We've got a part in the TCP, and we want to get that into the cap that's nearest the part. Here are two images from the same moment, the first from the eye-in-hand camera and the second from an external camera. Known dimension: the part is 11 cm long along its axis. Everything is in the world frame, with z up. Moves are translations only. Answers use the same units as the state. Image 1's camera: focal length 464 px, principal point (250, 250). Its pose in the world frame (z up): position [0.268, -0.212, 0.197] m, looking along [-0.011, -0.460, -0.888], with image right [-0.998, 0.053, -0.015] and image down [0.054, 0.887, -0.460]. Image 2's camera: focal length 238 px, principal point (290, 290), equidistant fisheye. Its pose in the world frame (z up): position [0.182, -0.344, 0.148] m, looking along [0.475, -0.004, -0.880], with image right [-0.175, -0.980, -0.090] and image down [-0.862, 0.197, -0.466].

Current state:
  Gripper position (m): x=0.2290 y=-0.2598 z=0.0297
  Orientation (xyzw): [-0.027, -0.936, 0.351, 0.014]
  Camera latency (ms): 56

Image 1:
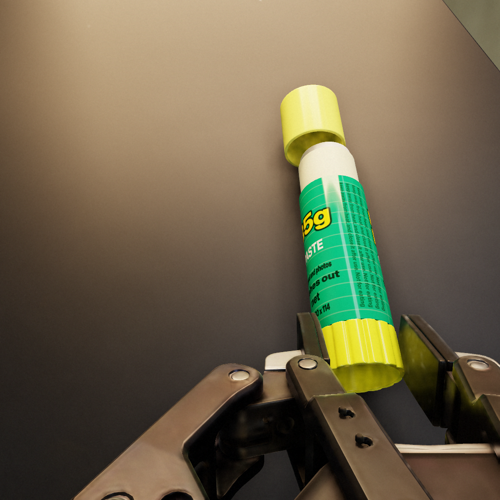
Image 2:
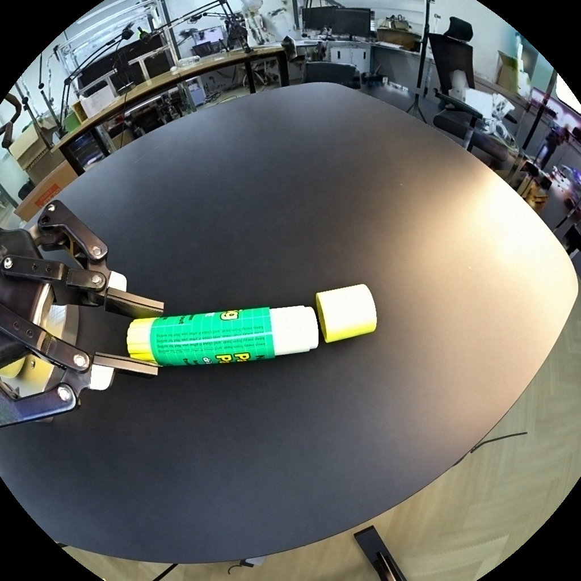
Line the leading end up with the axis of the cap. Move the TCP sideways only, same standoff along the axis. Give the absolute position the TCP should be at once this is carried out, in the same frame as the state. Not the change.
x=0.2334 y=-0.2598 z=0.0305
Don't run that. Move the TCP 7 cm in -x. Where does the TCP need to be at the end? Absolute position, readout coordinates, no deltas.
x=0.1590 y=-0.2598 z=0.0297
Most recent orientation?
[-0.027, -0.936, 0.351, 0.014]
